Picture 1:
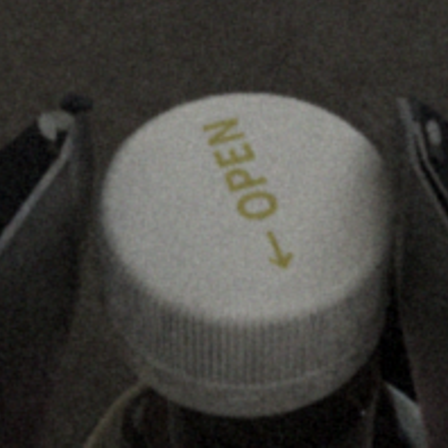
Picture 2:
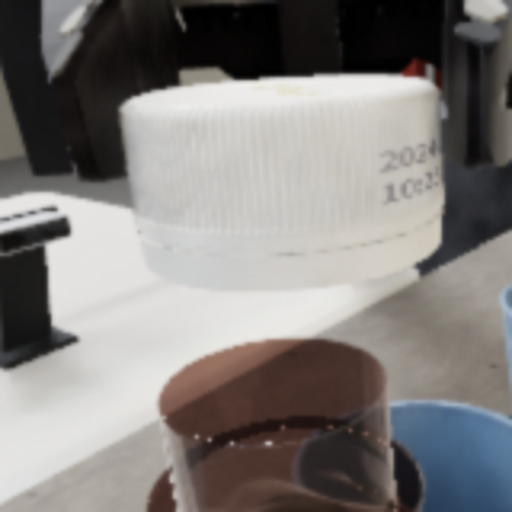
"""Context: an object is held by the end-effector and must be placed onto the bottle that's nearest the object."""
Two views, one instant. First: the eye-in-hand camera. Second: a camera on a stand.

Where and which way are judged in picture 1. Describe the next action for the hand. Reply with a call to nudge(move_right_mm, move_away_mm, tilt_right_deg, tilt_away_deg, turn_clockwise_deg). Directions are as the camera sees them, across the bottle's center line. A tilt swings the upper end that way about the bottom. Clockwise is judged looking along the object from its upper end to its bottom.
nudge(3.2, 2.2, 0, 0, 0)
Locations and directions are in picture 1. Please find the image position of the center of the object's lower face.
(246, 290)
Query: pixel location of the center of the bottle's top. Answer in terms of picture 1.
(274, 356)
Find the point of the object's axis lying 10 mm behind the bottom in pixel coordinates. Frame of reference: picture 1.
(246, 226)
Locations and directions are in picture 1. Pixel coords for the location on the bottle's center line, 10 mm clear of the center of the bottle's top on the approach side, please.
(276, 300)
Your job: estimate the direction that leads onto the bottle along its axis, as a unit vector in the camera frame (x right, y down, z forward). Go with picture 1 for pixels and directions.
[-0.03, 0.80, 0.60]
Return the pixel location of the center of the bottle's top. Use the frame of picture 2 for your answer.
(273, 382)
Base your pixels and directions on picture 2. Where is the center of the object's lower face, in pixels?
(293, 242)
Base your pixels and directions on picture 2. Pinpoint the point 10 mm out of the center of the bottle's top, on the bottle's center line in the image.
(264, 294)
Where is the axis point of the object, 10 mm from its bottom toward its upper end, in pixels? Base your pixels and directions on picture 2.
(285, 143)
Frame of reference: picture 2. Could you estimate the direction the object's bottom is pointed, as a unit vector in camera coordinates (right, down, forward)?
[0.05, 0.93, 0.37]
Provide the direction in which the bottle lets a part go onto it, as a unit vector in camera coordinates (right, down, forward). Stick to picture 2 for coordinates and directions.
[0.06, 0.92, 0.38]
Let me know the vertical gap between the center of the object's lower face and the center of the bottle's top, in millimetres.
14.6 mm
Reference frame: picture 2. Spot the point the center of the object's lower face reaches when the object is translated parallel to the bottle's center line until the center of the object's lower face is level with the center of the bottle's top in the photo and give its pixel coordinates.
(305, 371)
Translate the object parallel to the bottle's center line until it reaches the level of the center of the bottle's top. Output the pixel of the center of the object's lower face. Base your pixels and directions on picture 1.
(245, 372)
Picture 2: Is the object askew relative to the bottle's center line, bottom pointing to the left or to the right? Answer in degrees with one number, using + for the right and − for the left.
0
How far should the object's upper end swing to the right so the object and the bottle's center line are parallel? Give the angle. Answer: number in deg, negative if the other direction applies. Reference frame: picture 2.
0
